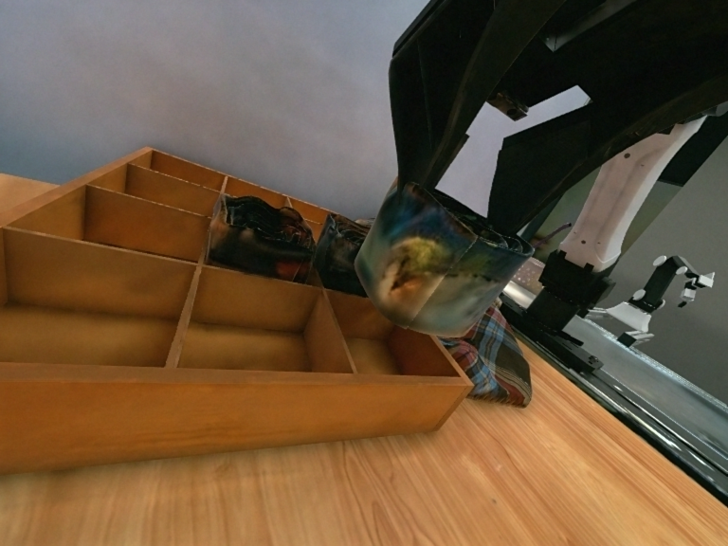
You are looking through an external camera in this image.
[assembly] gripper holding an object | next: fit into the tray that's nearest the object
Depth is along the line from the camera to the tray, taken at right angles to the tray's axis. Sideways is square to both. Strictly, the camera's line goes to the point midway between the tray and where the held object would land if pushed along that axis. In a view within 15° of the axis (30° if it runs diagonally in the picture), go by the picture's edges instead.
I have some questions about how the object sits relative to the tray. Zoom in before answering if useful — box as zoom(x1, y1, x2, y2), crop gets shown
zoom(250, 130, 560, 440)
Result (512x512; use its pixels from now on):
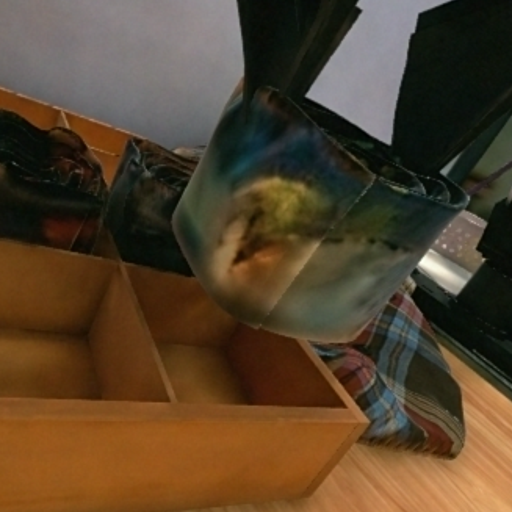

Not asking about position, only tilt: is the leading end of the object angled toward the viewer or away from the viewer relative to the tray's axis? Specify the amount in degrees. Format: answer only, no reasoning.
4° away

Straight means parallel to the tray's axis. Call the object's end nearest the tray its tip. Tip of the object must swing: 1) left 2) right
2

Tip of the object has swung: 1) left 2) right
1
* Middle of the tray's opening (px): x=228, y=332
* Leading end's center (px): x=263, y=269
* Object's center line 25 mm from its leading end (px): x=295, y=220
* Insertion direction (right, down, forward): [-0.41, 0.84, 0.36]
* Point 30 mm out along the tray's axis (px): x=260, y=277
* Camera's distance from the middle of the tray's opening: 20.3 cm
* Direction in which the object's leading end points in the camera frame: [-0.42, 0.79, 0.44]
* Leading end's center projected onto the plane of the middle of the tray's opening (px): x=227, y=331
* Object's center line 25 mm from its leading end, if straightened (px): x=293, y=217
